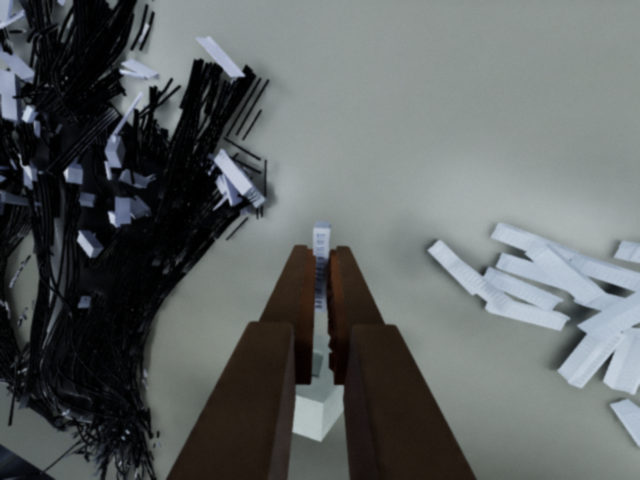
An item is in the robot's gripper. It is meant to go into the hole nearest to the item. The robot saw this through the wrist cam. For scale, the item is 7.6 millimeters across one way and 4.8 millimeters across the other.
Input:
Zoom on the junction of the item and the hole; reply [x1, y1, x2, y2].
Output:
[210, 190, 430, 410]
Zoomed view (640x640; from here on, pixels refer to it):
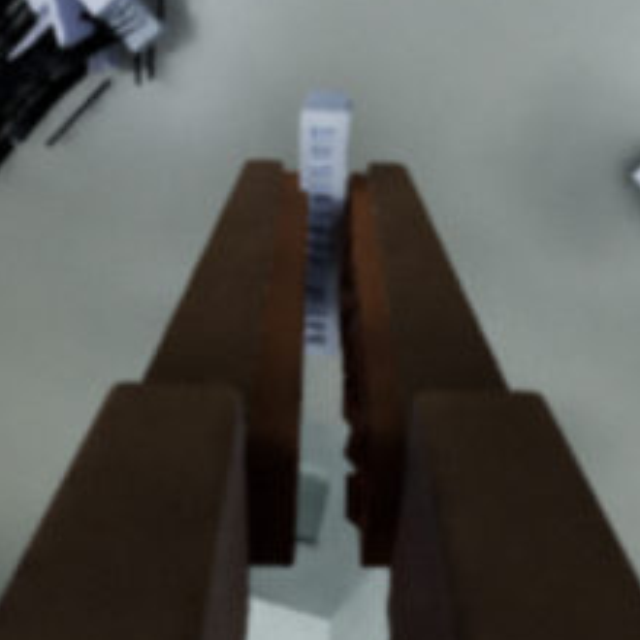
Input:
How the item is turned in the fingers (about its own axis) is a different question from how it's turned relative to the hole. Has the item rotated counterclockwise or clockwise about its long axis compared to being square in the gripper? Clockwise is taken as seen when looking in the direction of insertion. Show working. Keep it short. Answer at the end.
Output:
Across its leading end, its midline runs from [300, 332] to [339, 336]
Square in the fingers, that would run from [300, 333] to [339, 334]
So it's rolled about 6° clockwise
So: clockwise
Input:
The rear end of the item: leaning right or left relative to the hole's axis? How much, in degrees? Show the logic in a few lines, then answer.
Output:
Leading end at [320, 334]
30 mm back along its center line: [328, 109]
If it were straight, that would be at [327, 110]
The difference has a component of 0.7 px right
At about 9.71 px/mm, that's 0.7 / 9.71 = 0.1 mm
Its rear end leans asin(0.1 / 30) = 0° that way
So: 0°
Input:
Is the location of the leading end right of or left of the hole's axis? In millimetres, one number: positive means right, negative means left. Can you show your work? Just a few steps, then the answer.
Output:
Leading end at [320, 334], hole at [297, 499]
Gap along the axis ≈ 33.0 mm
Pushed straight in, it lands at [314, 503]
Its miss has a component of 17.1 px right
Scale that way ≈ 6.69 px/mm
Offset = 17.1 / 6.69 = 2.6 mm
So: 2.6
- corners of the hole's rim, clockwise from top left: [280, 458], [334, 471], [316, 546], [256, 530]
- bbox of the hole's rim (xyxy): [256, 458, 334, 546]
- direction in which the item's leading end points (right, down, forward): [-0.03, 0.91, 0.41]
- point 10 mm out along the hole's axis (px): [297, 454]
